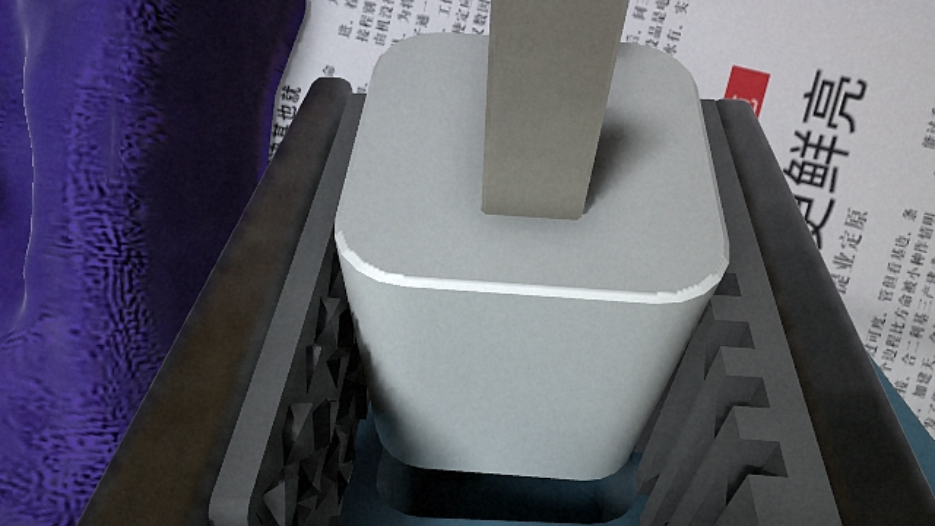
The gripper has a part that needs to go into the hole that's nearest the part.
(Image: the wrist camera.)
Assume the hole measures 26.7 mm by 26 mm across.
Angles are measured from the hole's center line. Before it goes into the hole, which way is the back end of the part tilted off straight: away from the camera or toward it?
The back end is tilted 24° toward the camera.

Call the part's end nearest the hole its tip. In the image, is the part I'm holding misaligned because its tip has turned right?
No
